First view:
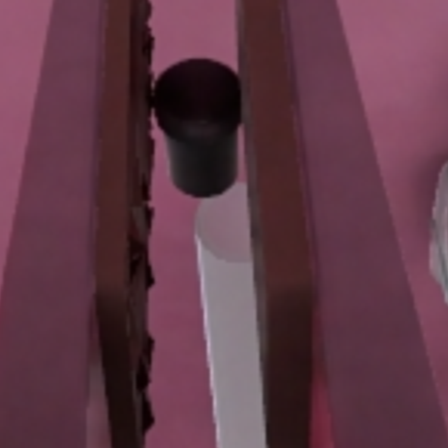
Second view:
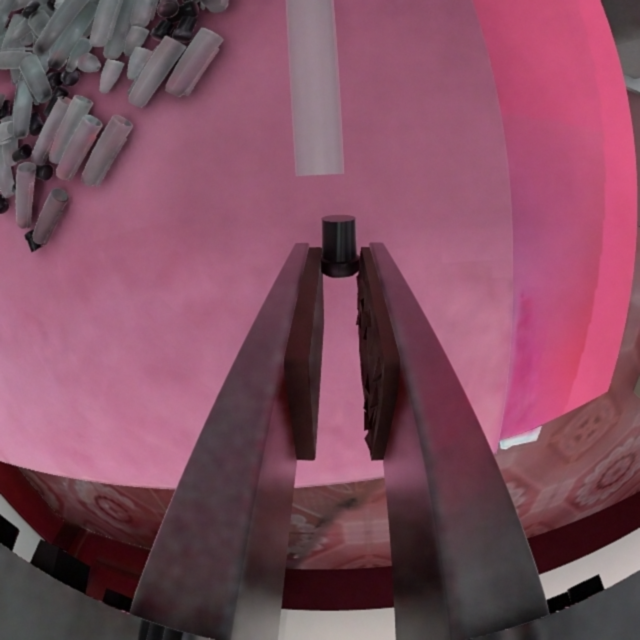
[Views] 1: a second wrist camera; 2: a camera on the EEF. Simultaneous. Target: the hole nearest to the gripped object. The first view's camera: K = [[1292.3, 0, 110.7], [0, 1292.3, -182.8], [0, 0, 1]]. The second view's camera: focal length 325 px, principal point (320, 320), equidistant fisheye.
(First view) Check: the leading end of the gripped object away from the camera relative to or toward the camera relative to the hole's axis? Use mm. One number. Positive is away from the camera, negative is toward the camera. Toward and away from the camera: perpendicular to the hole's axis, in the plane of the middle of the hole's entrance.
0.2
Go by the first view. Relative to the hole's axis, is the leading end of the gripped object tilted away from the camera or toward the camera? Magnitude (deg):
Toward, 4°
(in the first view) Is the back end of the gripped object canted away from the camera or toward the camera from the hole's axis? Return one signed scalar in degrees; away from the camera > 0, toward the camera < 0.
4
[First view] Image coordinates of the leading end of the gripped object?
(203, 169)
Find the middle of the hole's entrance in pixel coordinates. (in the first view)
(241, 222)
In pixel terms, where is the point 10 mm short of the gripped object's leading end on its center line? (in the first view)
(198, 99)
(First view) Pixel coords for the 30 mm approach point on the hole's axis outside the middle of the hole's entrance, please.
(227, 25)
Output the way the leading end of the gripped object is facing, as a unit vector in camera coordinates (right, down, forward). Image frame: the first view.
[0.09, 0.81, 0.57]
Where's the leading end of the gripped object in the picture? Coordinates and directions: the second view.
(338, 218)
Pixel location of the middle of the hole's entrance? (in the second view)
(319, 174)
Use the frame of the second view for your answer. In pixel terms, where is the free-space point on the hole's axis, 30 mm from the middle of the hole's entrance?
(326, 312)
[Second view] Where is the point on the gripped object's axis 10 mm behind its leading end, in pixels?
(339, 263)
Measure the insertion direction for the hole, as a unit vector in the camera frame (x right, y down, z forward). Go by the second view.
[-0.05, -0.90, -0.44]
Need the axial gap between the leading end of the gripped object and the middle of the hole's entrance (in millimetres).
9.1 mm
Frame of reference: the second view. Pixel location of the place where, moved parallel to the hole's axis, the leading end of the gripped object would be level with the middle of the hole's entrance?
(336, 173)
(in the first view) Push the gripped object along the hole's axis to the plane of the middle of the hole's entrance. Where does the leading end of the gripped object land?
(209, 222)
